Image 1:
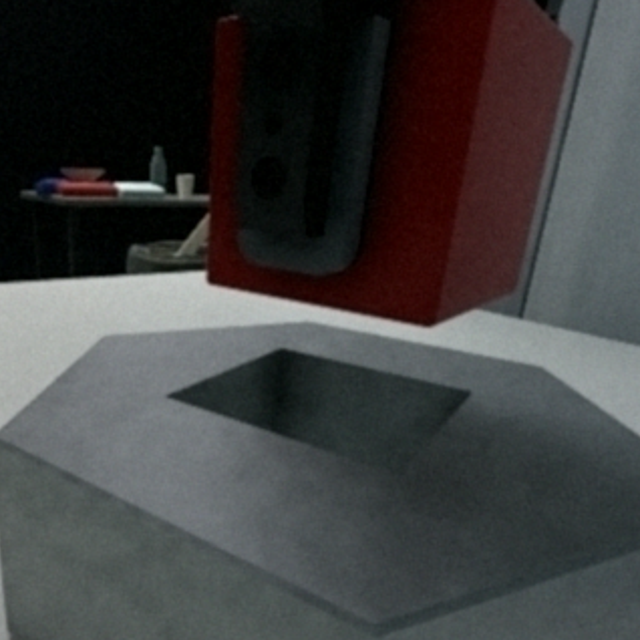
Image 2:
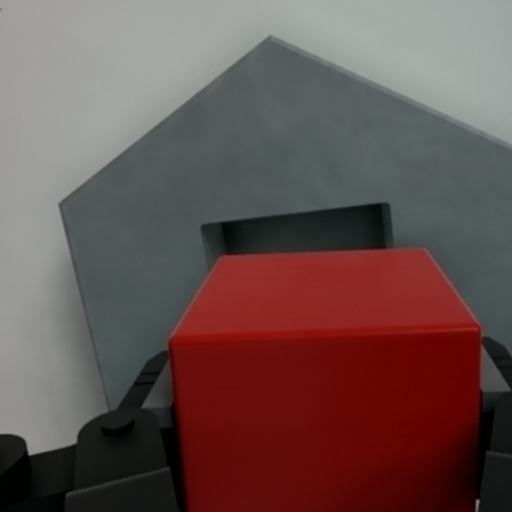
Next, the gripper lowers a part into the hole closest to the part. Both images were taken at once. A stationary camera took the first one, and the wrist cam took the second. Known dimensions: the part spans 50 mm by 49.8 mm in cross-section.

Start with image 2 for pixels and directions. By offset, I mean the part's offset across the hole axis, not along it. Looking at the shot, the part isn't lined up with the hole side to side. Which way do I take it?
Left
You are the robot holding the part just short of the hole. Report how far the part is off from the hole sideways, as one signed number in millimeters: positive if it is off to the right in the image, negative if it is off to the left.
+6 mm
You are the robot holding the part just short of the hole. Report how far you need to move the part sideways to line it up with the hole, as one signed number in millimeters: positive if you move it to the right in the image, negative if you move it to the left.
-6 mm
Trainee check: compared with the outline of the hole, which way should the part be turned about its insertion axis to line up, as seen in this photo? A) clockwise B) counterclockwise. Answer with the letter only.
B
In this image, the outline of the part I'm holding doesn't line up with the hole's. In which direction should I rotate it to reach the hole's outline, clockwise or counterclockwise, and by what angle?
Counterclockwise, 5°.
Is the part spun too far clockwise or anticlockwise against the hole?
clockwise
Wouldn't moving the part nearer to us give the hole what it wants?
Yes
